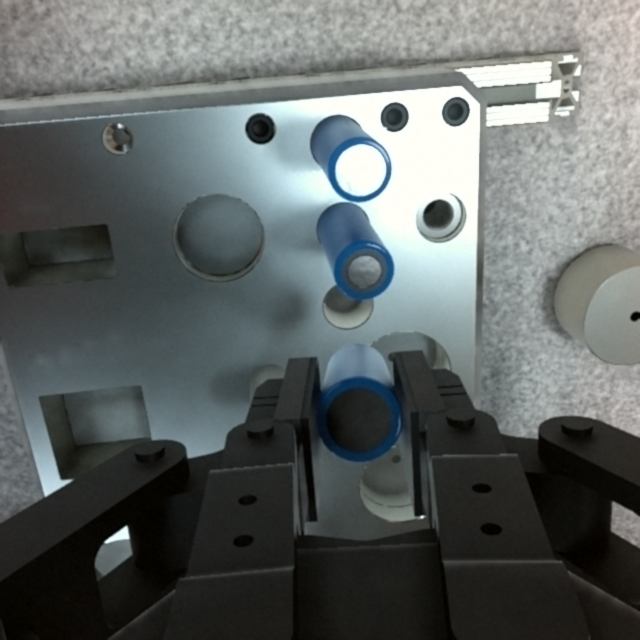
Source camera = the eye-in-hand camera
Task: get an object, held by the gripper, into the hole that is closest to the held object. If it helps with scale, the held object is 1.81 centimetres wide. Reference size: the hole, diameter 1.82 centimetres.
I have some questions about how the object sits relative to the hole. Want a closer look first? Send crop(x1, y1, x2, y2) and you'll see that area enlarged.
crop(180, 250, 510, 580)
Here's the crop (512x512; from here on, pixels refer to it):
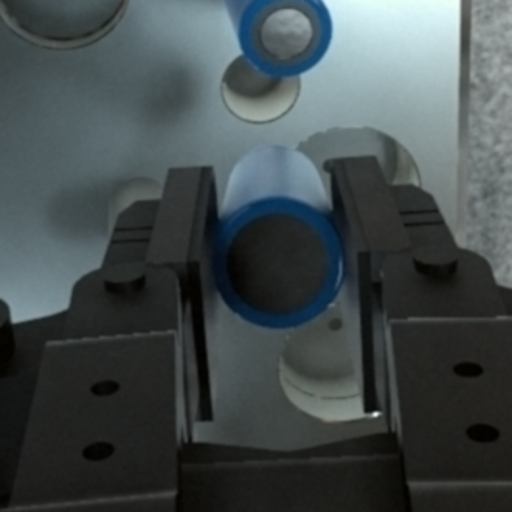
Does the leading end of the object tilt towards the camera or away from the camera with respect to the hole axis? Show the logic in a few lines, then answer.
If it were straight, the object would be seen about 28° from end-on
It's seen about 9° from end-on
Its back end leans 28 - 9 = 19° towards the camera, so its leading end points away from the camera
So: away
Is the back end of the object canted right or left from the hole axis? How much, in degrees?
left, 2 degrees
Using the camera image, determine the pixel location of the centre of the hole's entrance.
(260, 86)
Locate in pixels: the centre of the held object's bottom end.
(274, 191)
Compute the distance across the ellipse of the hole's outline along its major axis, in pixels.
77 px
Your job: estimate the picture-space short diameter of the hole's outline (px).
70 px
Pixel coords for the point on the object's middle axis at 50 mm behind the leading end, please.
(276, 243)
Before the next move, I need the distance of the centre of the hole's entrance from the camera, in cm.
25.6 cm
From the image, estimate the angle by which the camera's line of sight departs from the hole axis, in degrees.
23 degrees
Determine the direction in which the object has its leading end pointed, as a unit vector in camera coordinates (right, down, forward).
[0.05, -0.08, 1.00]
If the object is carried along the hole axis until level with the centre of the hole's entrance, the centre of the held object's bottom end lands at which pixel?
(239, 88)
